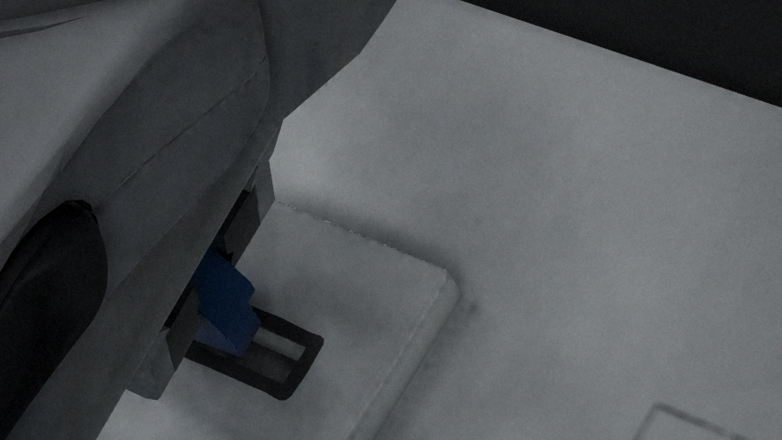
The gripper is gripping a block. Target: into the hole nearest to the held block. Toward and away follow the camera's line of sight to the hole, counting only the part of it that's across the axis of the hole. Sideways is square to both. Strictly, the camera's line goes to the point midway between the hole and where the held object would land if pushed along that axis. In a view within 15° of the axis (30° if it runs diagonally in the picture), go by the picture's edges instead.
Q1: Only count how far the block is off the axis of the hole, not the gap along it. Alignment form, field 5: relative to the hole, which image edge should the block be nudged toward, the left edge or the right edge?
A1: Right edge

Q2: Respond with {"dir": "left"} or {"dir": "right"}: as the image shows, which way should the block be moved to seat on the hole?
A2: {"dir": "right"}

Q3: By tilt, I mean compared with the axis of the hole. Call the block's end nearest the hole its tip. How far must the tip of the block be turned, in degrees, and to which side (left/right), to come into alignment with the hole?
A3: 3.5 degrees, right

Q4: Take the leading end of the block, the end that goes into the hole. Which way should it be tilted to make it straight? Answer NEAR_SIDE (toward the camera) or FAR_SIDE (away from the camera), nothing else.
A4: NEAR_SIDE

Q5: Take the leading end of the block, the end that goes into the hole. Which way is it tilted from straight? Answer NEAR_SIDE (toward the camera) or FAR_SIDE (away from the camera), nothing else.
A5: FAR_SIDE

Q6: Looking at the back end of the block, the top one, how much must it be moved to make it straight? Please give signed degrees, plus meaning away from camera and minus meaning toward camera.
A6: +3.3°

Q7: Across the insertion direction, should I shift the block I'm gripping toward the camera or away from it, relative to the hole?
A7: I should shift it toward the camera.

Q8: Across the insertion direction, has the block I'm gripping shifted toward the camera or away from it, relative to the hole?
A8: It has shifted away from the camera.

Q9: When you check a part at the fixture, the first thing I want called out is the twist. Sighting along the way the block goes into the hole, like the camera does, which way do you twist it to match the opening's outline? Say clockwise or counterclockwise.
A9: clockwise
